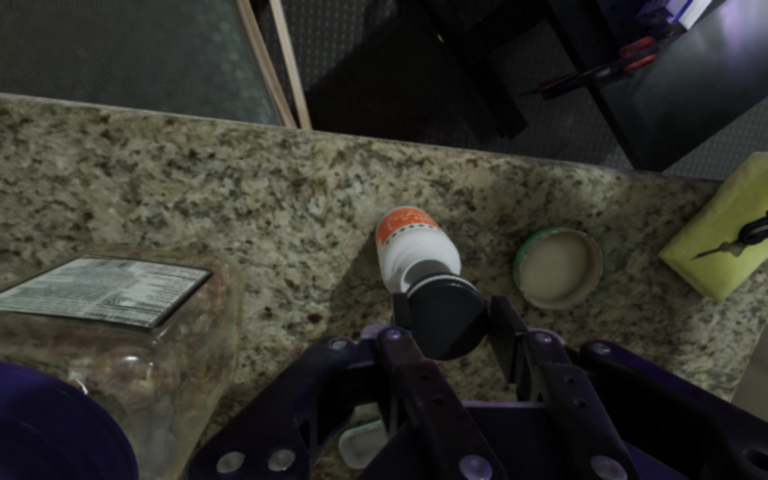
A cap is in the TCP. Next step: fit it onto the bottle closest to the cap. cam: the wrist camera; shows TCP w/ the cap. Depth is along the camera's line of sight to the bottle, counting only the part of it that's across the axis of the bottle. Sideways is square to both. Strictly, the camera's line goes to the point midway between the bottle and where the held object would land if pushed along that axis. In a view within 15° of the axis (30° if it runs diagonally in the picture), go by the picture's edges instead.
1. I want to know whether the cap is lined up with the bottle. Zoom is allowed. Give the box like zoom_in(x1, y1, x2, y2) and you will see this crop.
zoom_in(350, 230, 500, 380)
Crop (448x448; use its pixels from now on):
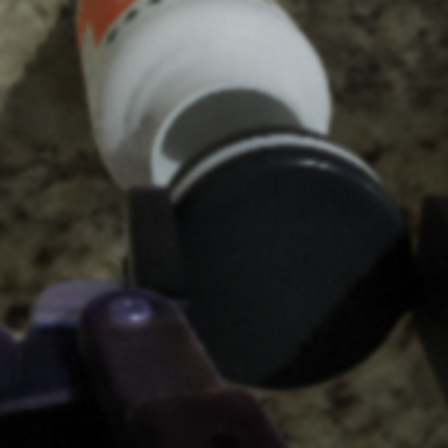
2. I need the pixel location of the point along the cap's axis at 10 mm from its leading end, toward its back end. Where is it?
(281, 266)
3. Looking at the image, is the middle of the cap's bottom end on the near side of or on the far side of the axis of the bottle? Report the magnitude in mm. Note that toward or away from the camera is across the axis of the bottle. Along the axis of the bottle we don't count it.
far side, 2 mm
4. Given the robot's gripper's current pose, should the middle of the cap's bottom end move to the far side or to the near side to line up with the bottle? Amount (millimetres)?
near side, 2 mm
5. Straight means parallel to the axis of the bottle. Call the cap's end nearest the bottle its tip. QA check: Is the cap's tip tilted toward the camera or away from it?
The tip is tilted 4° away from the camera.
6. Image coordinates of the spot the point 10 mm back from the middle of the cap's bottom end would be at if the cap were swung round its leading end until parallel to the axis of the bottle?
(284, 270)
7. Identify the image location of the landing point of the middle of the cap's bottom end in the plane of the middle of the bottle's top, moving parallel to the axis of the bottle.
(236, 169)
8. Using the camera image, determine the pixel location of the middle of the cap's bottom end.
(270, 240)
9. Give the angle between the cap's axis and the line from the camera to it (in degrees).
26°
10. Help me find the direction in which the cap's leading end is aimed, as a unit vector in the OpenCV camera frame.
[-0.03, -0.23, 0.97]
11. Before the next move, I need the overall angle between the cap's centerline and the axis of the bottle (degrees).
4°
